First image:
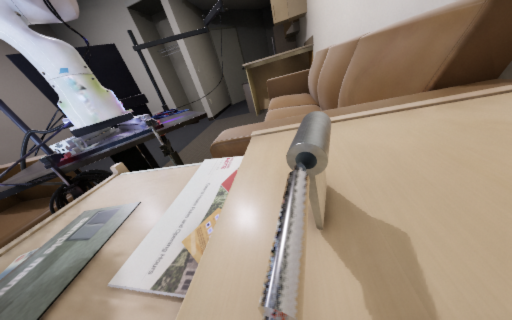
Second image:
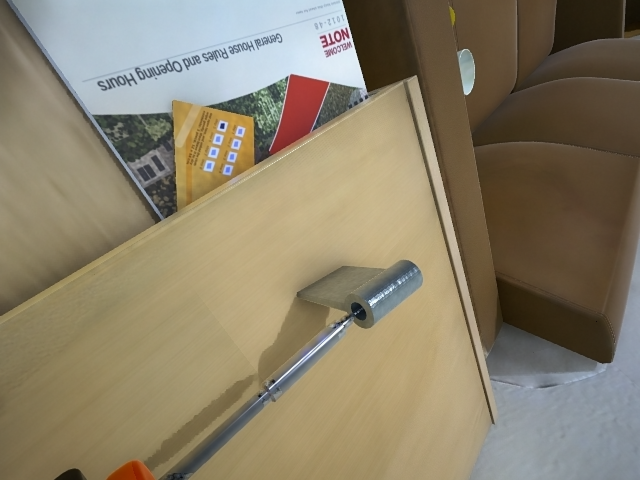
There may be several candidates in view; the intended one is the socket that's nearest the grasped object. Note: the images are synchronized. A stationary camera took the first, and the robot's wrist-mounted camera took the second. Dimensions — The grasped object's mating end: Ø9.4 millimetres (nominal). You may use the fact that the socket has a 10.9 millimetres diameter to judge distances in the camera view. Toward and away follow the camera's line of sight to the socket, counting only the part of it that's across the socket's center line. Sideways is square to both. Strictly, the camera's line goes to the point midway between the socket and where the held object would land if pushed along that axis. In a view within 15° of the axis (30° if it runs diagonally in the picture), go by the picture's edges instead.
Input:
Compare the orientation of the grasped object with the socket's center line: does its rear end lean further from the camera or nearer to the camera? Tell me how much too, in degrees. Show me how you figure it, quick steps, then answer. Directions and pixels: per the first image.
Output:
If it were straight, the grasped object would be seen about 37° from end-on
It's seen about 34° from end-on
Its rear end leans 37 - 34 = 3° nearer to the camera, so its leading end points further from the camera
=> Nearer, 3°

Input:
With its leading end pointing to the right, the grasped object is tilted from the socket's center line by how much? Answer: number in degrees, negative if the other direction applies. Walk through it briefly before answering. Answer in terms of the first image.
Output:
Leading end at [300, 163]
50 mm back along its center line: [284, 278]
If it were straight, that would be at [265, 273]
The difference has a component of 19.7 px to the right
At about 4.27 px/mm, that's 19.7 / 4.27 = 4.6 mm
Its rear end leans asin(4.6 / 50) = 5° that way, so its leading end points to the left
=> -5

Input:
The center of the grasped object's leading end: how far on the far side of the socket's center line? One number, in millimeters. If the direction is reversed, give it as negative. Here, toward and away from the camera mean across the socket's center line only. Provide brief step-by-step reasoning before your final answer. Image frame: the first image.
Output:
The first image: leading end at [300, 163], socket at [305, 160]
The second image: leading end at [354, 313], socket at [358, 311]
Let g be the gap along the axis, d the offset away from the first image's camera, and s the offset to the right in the first image
s ≈ -2.2 mm
In the first image it looks 1.9 mm out along the axis: 0.58 g + 0.82 d + 0.02 s = 1.9
In the second image it looks -0.3 mm across the axis (down is positive): -0.84 d + 0.54 s = -0.3
Solving: g = 4.8 mm, d = -1.1 mm
=> -1.1
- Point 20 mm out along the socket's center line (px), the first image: [298, 186]
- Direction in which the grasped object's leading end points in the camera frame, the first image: [0.31, -0.54, 0.78]
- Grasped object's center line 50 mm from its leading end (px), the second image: [281, 380]
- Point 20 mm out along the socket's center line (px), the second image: [332, 330]
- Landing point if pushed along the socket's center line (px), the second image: [360, 309]
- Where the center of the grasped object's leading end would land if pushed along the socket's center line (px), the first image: [302, 157]
